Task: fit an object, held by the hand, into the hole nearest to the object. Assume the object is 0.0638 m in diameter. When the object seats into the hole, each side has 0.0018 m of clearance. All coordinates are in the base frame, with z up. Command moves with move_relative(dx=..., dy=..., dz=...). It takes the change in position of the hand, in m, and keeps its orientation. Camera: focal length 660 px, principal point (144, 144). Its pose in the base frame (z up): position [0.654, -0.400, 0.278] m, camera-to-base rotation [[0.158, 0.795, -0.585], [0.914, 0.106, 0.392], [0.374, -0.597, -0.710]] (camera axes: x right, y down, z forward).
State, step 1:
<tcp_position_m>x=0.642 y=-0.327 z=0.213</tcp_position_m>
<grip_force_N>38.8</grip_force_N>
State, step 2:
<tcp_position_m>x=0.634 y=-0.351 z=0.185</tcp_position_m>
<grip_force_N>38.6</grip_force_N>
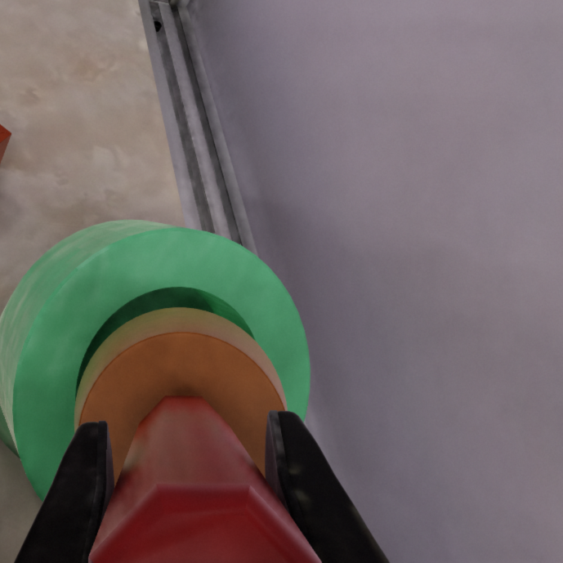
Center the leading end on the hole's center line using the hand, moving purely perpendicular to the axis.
move_relative(dx=-0.001, dy=0.007, dz=0.001)
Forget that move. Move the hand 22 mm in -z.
move_relative(dx=0.000, dy=0.000, dz=-0.022)
